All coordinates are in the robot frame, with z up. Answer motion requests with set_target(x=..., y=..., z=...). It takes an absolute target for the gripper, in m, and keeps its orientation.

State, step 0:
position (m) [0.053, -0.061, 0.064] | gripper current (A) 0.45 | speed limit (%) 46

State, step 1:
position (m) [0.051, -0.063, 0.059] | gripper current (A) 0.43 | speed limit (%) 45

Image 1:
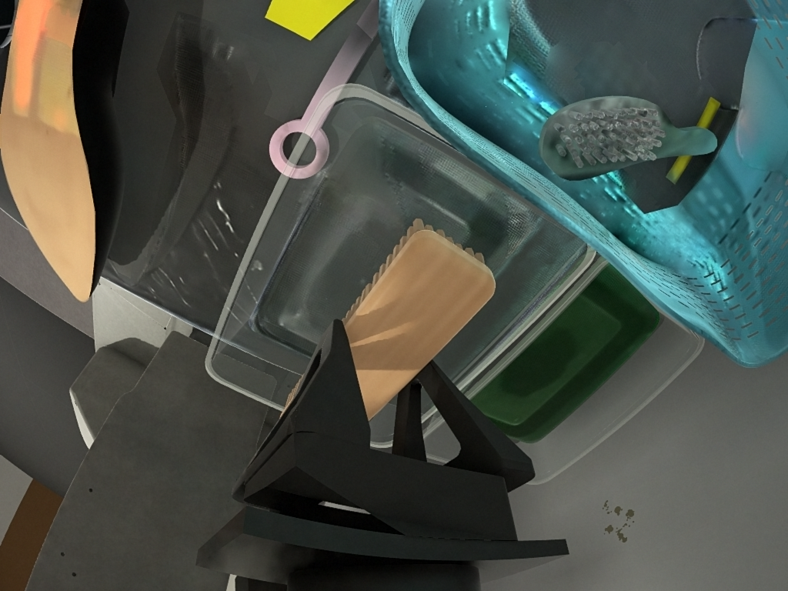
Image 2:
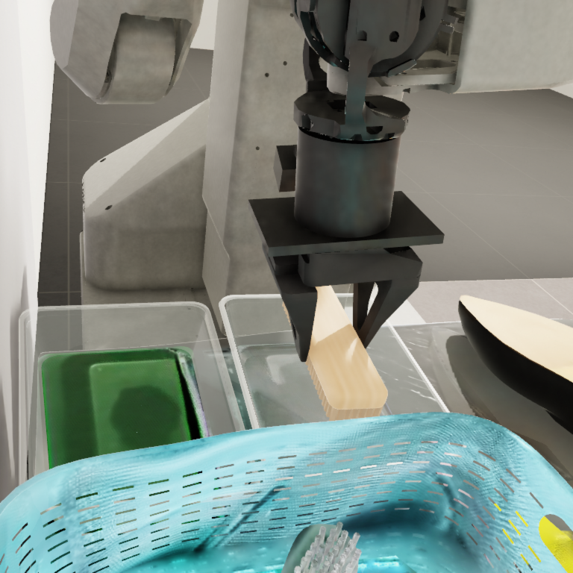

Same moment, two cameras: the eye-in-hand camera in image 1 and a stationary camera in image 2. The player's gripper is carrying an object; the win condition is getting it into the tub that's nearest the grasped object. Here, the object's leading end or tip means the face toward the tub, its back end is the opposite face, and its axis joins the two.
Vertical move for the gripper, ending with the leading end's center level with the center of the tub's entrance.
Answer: set_target(x=0.051, y=-0.063, z=0.056)
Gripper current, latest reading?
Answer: 0.43 A
